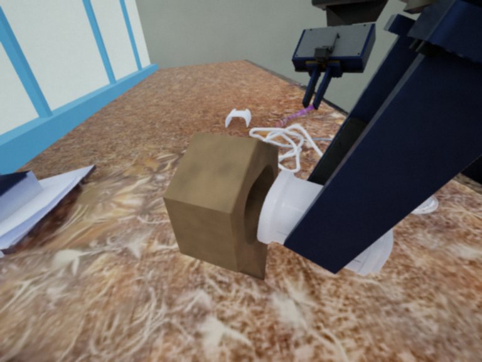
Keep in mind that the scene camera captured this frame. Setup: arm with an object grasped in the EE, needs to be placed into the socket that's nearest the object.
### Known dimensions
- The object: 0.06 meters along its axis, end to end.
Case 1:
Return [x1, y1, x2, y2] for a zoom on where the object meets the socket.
[160, 60, 430, 330]
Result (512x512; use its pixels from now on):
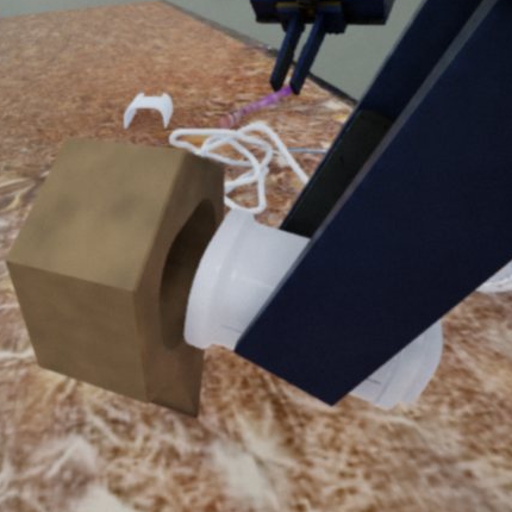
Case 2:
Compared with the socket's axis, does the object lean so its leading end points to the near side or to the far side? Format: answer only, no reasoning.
Near side
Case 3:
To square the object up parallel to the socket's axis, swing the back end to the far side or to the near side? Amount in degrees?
Near side, 5 deg
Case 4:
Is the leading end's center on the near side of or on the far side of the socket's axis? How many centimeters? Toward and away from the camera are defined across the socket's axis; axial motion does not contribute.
Far side, 0.37 cm
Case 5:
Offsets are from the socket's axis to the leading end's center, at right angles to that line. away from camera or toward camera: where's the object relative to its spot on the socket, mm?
away from camera, 3.7 mm
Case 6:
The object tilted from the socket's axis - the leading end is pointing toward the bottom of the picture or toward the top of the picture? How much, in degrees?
Up, 7 deg
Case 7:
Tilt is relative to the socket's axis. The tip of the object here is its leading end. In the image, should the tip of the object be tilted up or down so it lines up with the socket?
down
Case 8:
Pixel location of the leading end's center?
(211, 272)
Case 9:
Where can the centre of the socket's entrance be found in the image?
(191, 271)
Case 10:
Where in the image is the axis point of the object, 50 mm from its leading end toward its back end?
(385, 331)
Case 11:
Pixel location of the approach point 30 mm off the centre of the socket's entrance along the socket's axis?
(293, 293)
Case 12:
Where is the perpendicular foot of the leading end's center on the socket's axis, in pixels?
(207, 275)
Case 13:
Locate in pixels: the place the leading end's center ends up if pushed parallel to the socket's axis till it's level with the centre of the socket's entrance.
(195, 269)
